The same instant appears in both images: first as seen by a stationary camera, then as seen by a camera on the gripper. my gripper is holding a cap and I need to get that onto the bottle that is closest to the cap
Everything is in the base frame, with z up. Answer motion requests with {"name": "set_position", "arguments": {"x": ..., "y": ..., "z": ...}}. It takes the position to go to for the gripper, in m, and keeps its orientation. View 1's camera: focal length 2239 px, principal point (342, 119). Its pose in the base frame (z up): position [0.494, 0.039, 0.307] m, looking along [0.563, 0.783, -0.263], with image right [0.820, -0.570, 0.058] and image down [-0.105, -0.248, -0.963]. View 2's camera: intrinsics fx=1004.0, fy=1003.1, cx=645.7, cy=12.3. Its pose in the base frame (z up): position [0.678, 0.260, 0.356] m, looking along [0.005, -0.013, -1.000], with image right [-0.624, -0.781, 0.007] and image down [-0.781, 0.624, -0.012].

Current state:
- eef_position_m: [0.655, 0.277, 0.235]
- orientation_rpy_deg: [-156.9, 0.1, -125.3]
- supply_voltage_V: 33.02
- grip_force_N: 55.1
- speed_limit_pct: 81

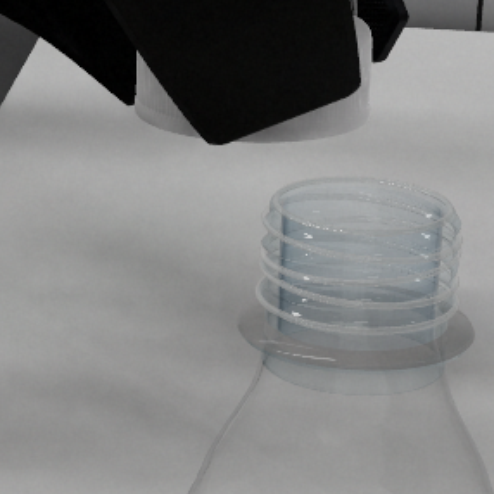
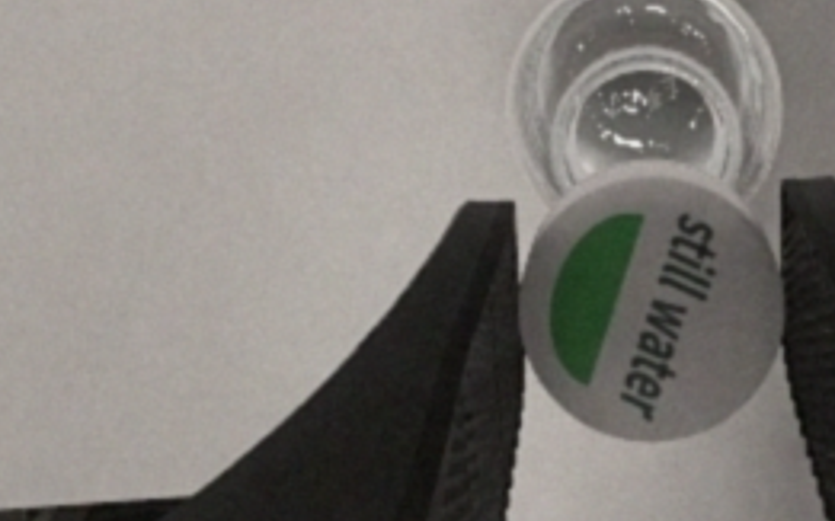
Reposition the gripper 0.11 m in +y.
{"name": "set_position", "arguments": {"x": 0.655, "y": 0.387, "z": 0.235}}
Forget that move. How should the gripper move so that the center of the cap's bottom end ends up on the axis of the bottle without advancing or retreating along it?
{"name": "set_position", "arguments": {"x": 0.667, "y": 0.268, "z": 0.235}}
